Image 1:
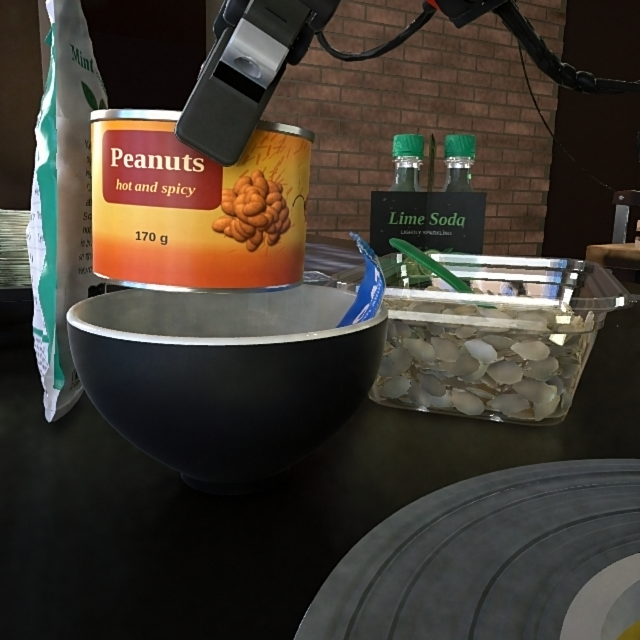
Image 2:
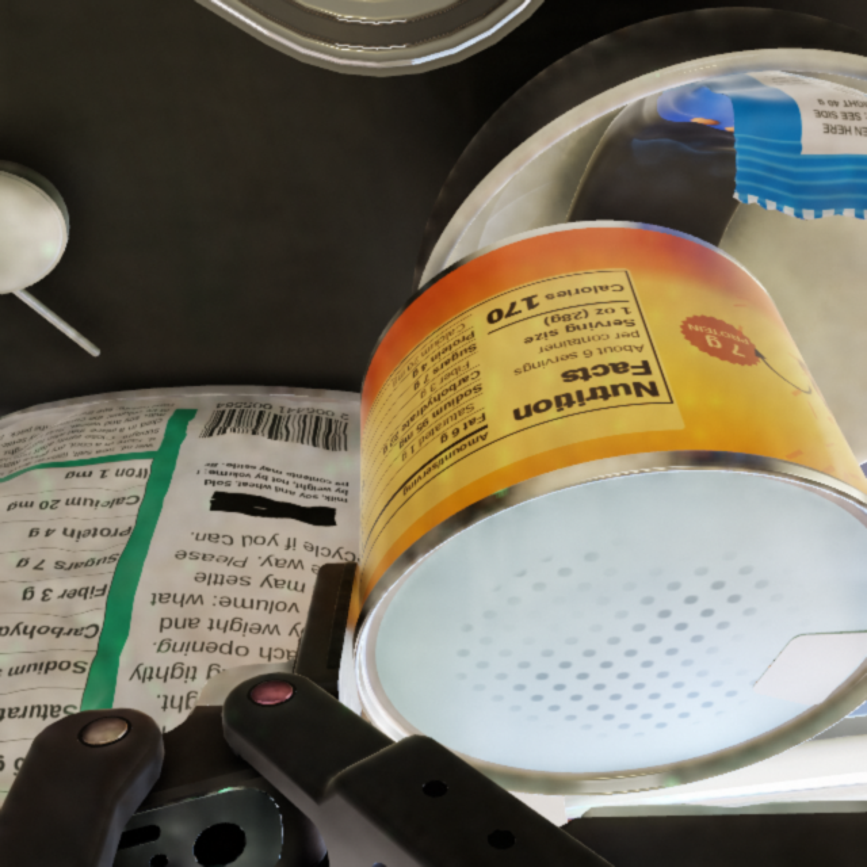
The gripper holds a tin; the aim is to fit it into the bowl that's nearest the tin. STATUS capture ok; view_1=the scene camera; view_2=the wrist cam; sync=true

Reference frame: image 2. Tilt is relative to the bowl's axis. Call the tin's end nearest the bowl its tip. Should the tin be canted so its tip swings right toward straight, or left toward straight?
Right
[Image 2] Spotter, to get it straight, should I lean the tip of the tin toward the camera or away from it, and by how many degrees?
Toward the camera, 3°
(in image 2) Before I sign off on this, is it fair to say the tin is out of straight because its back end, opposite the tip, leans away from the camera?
No
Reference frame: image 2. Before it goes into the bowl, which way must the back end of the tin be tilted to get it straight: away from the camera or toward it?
The back end must be tilted 3° away from the camera.
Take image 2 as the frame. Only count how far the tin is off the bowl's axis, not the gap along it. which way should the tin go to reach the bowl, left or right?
right
